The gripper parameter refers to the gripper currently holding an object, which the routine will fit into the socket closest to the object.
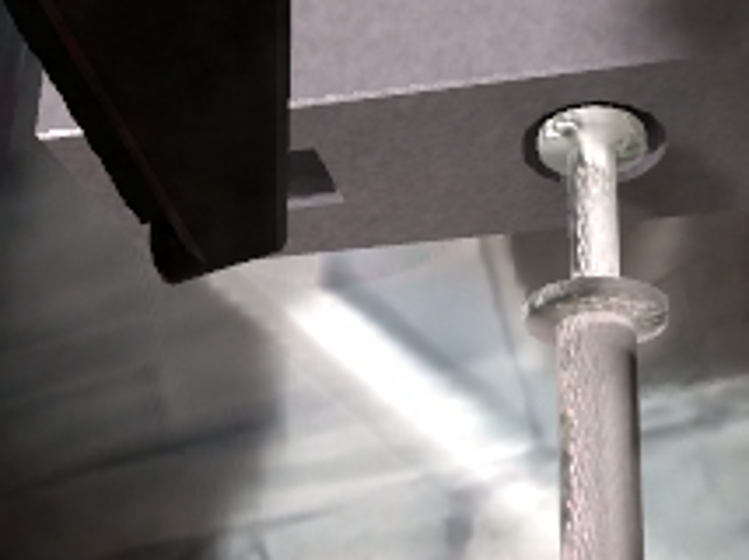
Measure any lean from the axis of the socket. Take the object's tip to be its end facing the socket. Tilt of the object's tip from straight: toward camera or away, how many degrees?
Toward, 4°
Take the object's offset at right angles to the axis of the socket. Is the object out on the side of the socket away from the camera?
No
